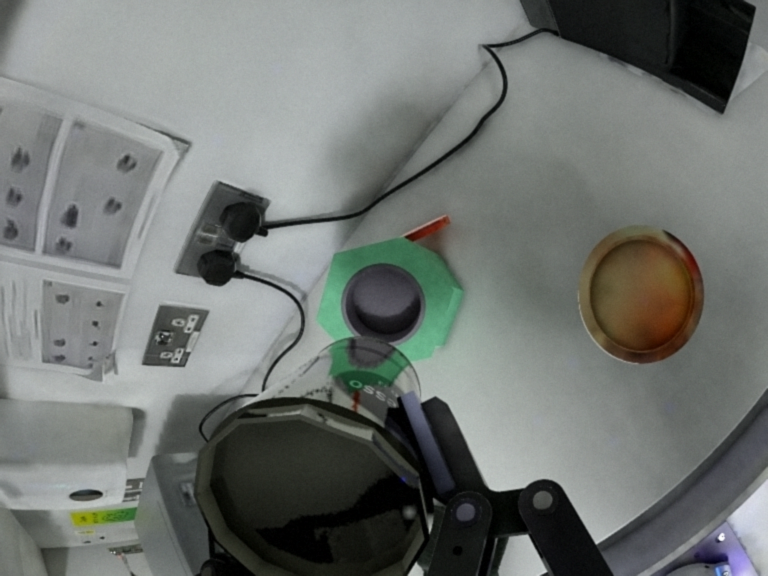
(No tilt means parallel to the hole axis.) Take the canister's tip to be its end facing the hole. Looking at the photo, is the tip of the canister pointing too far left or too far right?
It's pointing too far left.
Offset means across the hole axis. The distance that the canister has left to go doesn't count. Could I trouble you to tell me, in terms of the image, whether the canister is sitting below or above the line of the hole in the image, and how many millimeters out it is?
Below, 34.0 mm
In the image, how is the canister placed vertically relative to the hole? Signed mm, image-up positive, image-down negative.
-34.0 mm
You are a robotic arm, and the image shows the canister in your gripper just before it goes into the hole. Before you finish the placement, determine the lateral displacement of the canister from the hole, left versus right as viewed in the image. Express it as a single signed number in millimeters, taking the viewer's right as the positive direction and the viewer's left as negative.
+4.3 mm
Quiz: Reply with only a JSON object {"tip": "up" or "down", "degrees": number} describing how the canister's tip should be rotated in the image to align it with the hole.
{"tip": "up", "degrees": 6}
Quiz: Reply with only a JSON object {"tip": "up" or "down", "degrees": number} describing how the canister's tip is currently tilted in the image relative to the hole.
{"tip": "down", "degrees": 6}
